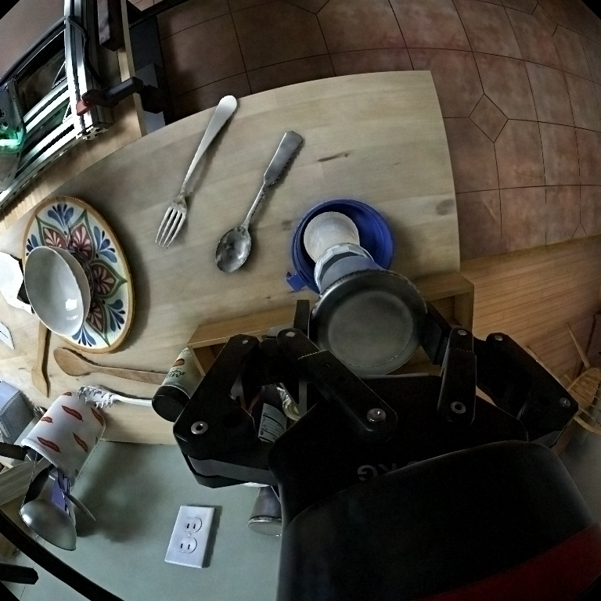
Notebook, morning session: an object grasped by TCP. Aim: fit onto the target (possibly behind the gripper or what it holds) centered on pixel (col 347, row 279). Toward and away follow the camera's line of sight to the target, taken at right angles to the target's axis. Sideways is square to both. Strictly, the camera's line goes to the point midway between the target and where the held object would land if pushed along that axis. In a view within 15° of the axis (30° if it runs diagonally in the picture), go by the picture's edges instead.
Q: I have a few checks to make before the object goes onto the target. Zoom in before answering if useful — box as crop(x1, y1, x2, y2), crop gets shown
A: crop(280, 220, 440, 380)
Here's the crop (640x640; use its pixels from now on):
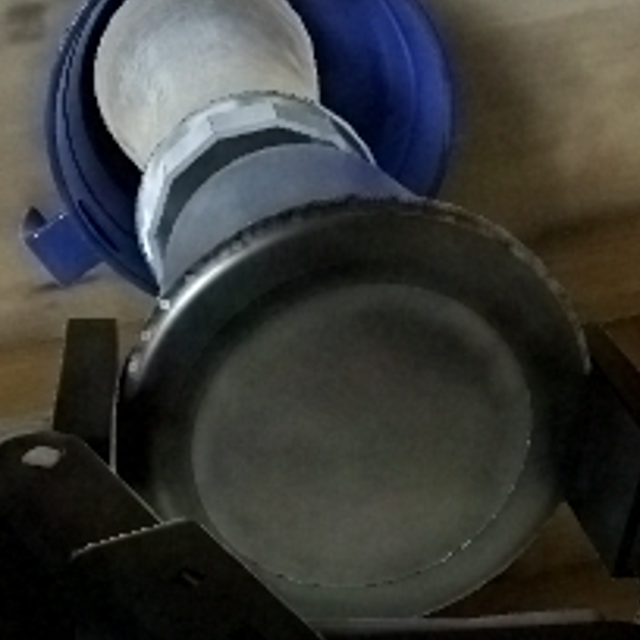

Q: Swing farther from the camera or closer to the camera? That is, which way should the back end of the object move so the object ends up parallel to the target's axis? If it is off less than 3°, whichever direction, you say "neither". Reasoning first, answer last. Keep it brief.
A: If it were straight, the object would be seen about 24° from end-on
It's seen about 22° from end-on
Its back end leans 24 - 22 = 2° closer to the camera, so its leading end points farther from the camera
=> neither

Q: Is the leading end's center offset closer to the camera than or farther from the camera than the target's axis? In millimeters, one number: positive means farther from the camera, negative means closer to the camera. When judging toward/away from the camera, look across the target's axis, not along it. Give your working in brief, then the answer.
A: Leading end at (297, 274), target at (270, 238)
Gap along the axis ≈ 2.9 mm
Pushed straight on, it lands at (294, 268)
Its miss has a component of 36.9 px farther from the camera
Scale that way ≈ 5.14 px/mm
Offset = 36.9 / 5.14 = 7.2 mm
=> 7.2

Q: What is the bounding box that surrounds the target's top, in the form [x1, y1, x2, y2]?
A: [147, 118, 390, 348]

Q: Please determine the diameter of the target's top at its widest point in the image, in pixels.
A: 243 px

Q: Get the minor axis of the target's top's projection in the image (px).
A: 224 px

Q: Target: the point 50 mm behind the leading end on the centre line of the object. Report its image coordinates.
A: (347, 399)

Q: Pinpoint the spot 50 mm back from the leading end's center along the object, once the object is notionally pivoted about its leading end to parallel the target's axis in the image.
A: (351, 408)
